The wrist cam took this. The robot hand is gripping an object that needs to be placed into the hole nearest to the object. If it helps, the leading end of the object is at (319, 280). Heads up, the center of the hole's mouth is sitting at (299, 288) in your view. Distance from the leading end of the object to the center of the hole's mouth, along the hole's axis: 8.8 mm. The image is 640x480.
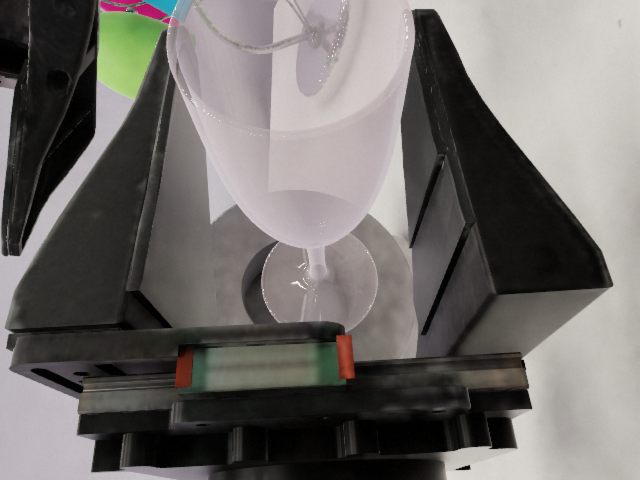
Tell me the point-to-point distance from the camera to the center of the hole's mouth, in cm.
31.7 cm

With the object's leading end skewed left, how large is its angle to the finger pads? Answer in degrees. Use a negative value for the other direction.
-0.3

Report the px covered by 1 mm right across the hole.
1.6

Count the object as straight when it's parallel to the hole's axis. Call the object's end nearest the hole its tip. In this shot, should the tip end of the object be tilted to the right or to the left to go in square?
It should be tilted to the left.

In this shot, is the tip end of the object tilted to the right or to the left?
It's tilted to the right.

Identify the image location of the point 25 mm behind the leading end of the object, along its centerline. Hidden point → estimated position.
(318, 269)

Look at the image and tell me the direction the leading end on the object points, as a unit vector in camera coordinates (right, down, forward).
[0.03, 0.34, 0.94]

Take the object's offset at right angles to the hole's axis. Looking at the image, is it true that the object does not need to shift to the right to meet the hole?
Yes

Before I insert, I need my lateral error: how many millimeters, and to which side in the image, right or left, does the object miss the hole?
10.9 mm, right

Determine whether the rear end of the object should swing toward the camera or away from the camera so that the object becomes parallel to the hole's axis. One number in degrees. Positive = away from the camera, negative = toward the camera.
9.9

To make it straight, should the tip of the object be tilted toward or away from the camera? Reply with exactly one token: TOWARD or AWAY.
TOWARD

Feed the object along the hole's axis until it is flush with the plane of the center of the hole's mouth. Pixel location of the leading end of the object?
(318, 286)

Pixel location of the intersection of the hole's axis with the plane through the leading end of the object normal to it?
(300, 282)

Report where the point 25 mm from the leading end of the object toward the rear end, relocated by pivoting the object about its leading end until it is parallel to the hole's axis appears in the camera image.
(323, 262)

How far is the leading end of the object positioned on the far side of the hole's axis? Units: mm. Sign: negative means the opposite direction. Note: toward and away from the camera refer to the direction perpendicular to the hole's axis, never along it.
3.5
